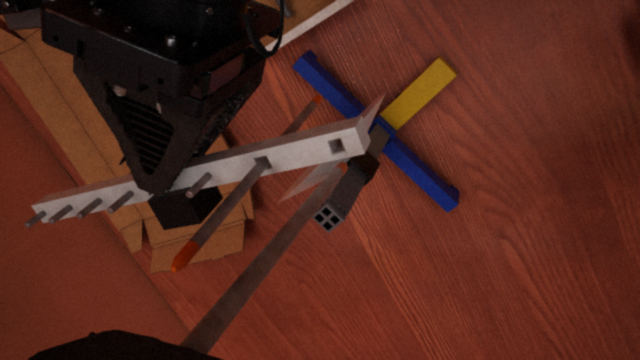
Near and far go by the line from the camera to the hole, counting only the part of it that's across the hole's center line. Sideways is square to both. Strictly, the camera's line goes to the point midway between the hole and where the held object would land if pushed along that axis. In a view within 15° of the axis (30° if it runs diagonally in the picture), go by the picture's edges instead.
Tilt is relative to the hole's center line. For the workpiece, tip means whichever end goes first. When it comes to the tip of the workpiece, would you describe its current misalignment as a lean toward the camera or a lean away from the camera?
Away
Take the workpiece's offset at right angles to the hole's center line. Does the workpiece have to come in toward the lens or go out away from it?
in
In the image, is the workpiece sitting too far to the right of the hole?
Yes
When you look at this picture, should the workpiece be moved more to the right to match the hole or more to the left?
left
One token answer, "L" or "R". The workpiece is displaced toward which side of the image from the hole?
R
